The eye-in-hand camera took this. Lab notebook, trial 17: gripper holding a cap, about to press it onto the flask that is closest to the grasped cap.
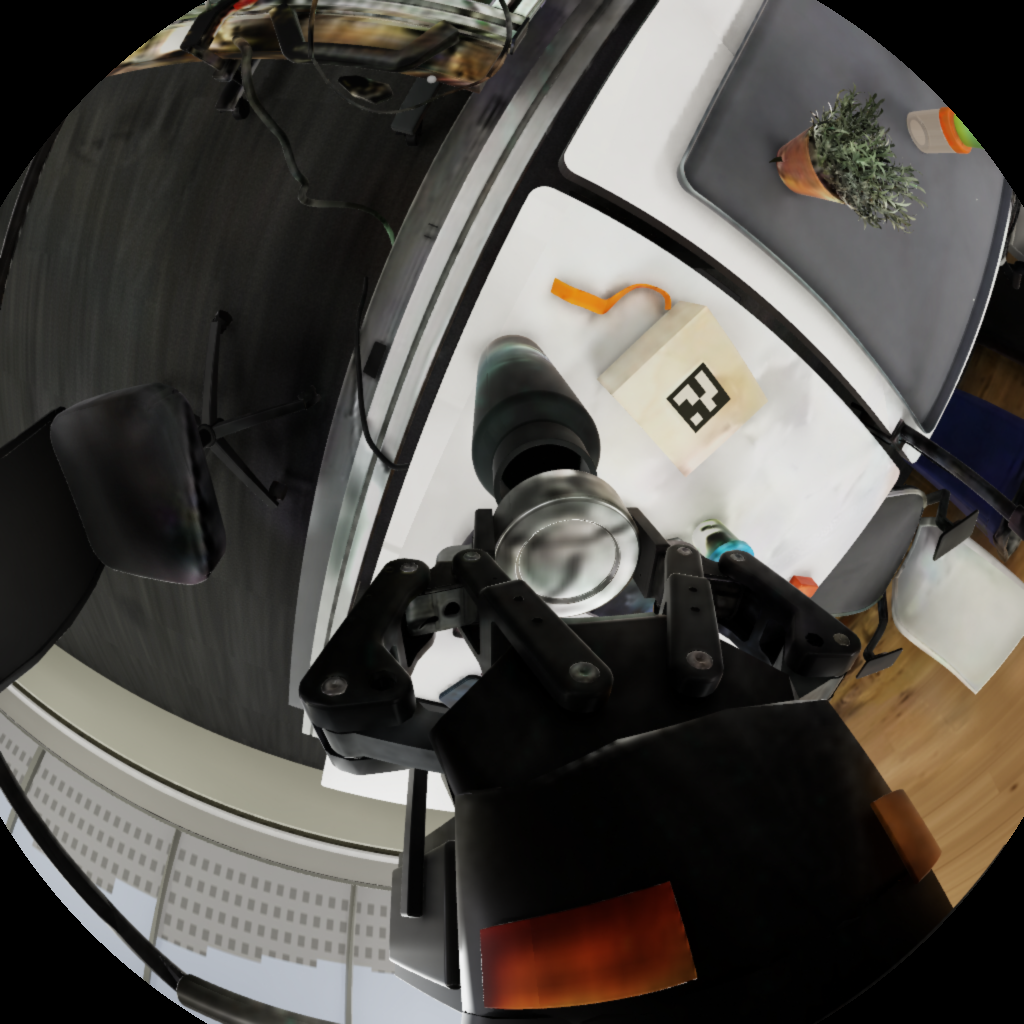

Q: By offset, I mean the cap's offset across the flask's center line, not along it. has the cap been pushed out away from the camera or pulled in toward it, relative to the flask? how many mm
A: pushed out away from the camera, 5 mm
